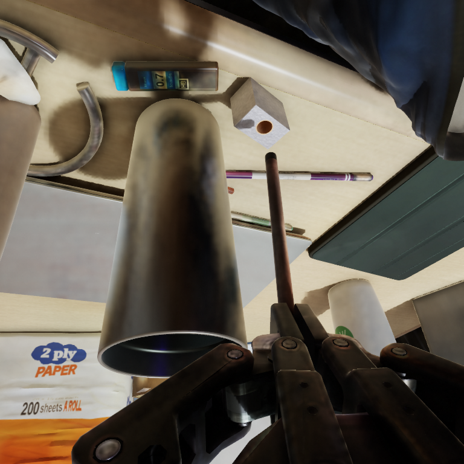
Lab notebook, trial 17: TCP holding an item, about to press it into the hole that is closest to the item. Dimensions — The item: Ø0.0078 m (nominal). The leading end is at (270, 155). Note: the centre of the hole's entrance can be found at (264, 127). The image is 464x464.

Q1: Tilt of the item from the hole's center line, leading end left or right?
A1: Right
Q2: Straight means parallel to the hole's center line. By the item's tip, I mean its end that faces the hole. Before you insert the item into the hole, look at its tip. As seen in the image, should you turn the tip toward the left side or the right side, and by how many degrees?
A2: The left side, 4 degrees
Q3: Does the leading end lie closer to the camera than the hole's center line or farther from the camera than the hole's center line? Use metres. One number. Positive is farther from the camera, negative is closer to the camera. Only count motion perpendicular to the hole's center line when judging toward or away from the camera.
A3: -0.0044
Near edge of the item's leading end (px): (269, 151)
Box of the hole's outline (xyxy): [256, 120, 272, 133]
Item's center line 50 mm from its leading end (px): (276, 213)
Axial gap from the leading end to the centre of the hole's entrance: 0.0356 m
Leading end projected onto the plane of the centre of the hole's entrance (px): (263, 122)
